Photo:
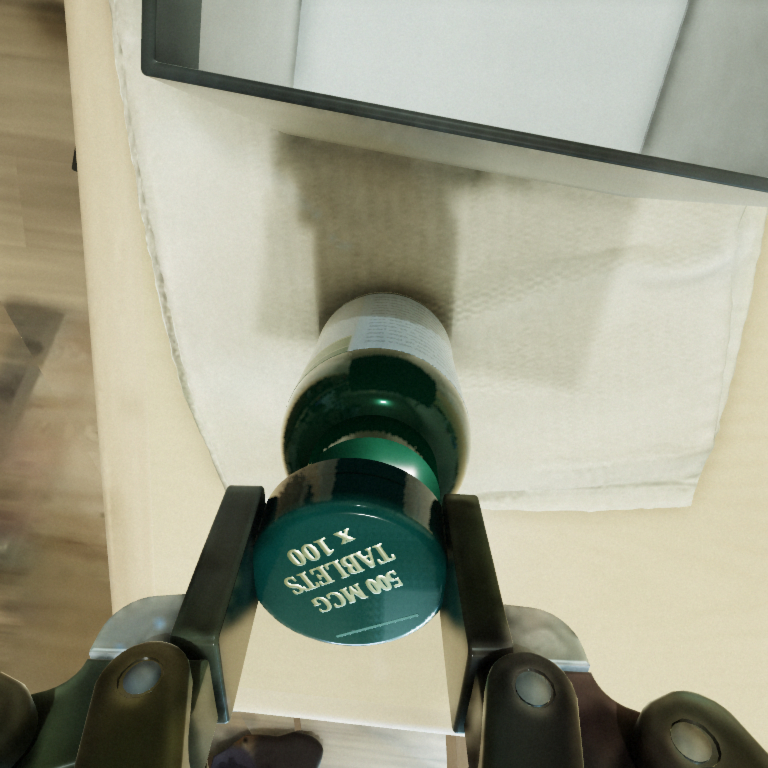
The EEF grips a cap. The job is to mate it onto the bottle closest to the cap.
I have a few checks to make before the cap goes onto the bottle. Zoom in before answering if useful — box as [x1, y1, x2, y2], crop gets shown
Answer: [200, 330, 490, 620]
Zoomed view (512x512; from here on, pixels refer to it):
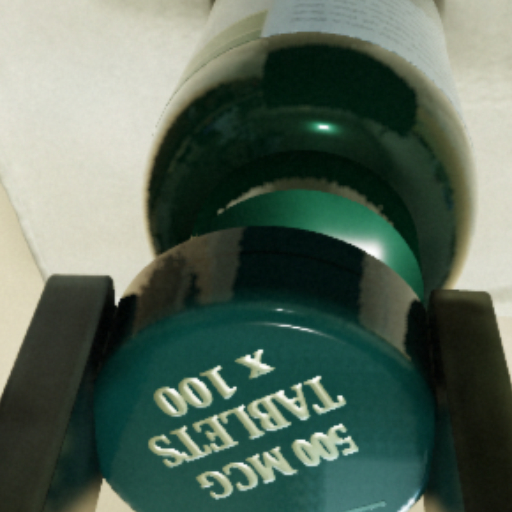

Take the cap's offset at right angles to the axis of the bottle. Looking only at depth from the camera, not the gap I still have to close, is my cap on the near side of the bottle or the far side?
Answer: It's on the far side.

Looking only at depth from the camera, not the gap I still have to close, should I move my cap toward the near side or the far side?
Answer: Toward the near side.

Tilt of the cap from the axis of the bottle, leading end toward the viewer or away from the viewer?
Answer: toward

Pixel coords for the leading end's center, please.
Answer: [273, 355]

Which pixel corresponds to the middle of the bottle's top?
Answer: [300, 300]

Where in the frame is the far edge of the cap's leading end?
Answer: [261, 467]

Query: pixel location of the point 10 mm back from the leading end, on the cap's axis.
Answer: [266, 418]

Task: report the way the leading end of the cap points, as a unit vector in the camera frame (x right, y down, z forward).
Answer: [0.03, -0.48, 0.88]

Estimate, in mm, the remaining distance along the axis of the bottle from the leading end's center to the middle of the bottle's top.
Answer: 3 mm

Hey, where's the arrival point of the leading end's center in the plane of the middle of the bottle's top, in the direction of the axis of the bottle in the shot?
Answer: [275, 340]
